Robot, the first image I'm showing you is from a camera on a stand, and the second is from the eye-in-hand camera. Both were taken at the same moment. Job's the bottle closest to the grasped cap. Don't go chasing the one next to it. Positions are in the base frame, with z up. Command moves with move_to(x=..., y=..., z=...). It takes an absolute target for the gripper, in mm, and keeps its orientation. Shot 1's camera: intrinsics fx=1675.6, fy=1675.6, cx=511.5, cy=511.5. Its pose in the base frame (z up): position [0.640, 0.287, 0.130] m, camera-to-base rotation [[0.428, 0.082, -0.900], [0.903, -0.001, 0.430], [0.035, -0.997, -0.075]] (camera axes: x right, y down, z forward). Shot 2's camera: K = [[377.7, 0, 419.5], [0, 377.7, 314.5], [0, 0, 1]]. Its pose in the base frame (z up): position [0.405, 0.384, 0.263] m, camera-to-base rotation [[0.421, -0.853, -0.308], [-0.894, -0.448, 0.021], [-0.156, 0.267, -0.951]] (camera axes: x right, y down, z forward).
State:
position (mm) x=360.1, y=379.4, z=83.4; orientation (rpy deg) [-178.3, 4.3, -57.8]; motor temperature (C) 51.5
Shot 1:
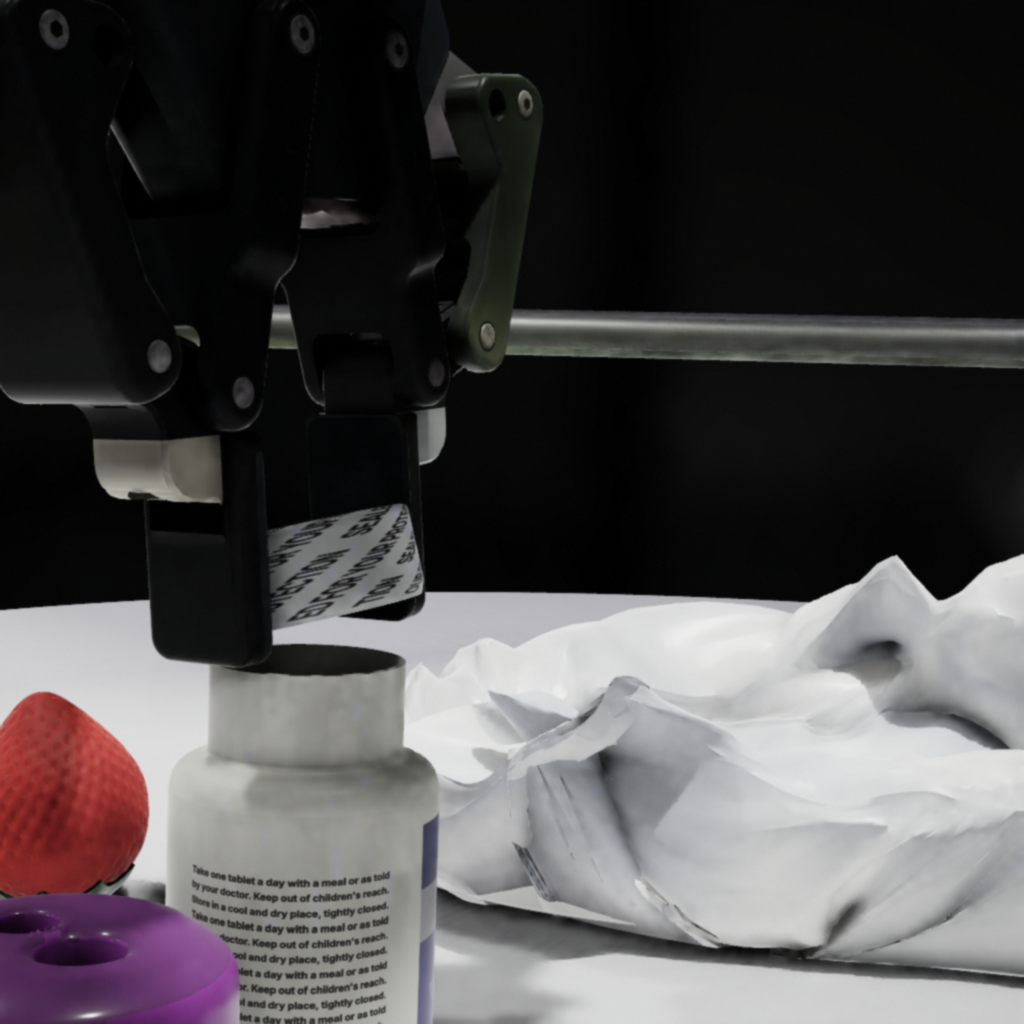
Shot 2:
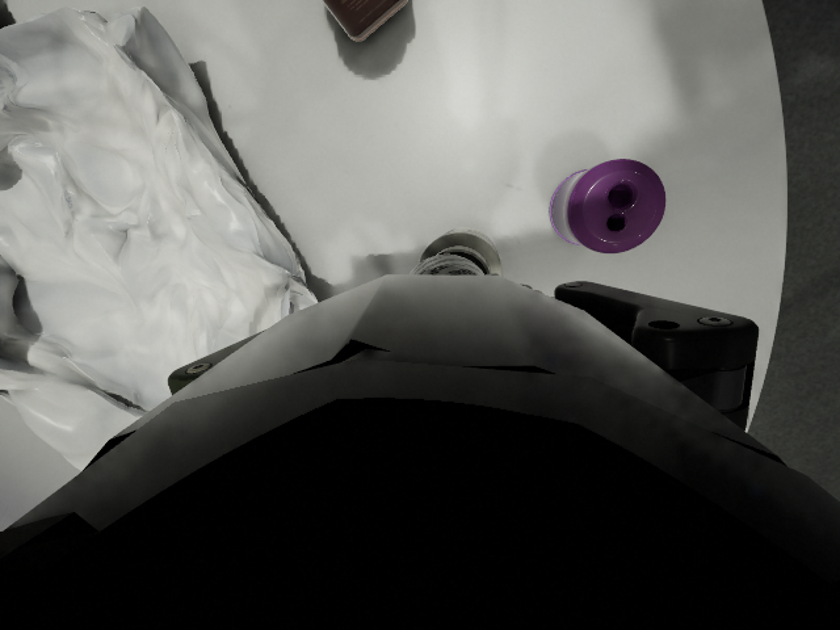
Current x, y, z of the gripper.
x=360.1, y=379.4, z=83.4

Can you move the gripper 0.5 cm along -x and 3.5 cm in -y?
move_to(x=355.1, y=344.4, z=83.4)

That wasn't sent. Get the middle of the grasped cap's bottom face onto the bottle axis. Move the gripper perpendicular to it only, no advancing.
move_to(x=364.7, y=376.8, z=83.4)

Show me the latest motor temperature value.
51.5 C
